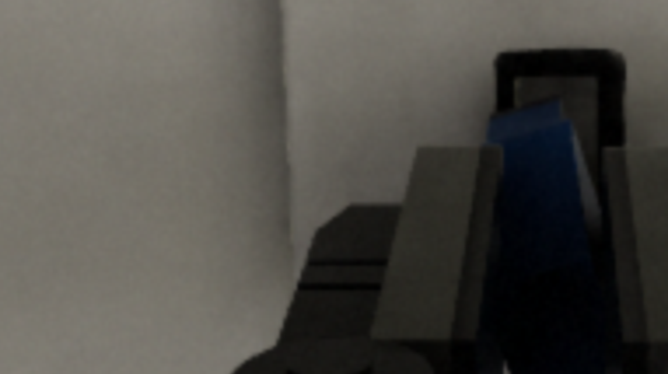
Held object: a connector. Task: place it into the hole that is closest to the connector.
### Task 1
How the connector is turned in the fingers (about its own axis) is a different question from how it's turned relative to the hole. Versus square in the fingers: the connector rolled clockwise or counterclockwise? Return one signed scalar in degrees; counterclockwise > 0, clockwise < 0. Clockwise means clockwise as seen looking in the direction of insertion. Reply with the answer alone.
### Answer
17

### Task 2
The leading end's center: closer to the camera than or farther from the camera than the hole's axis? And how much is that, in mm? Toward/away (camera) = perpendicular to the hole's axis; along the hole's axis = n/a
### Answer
closer, 0.5 mm

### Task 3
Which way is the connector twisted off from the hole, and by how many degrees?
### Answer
Counterclockwise, 17°

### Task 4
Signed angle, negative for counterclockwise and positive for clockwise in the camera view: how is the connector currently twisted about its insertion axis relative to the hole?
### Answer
-17°

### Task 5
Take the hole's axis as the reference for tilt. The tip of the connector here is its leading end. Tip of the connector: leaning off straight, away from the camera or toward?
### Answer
Toward

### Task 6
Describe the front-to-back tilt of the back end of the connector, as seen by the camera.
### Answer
Leaning away from the camera

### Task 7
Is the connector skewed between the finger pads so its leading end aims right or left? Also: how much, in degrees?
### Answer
0 degrees
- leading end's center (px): (554, 195)
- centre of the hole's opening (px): (557, 175)
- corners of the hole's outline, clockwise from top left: (514, 76), (597, 75), (598, 272), (517, 273)
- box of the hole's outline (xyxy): [514, 75, 598, 273]
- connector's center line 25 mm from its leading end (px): (554, 326)
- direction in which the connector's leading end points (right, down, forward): [-0.04, -0.27, 0.96]
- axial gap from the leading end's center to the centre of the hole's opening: 6.2 mm
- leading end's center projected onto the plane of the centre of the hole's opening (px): (555, 170)
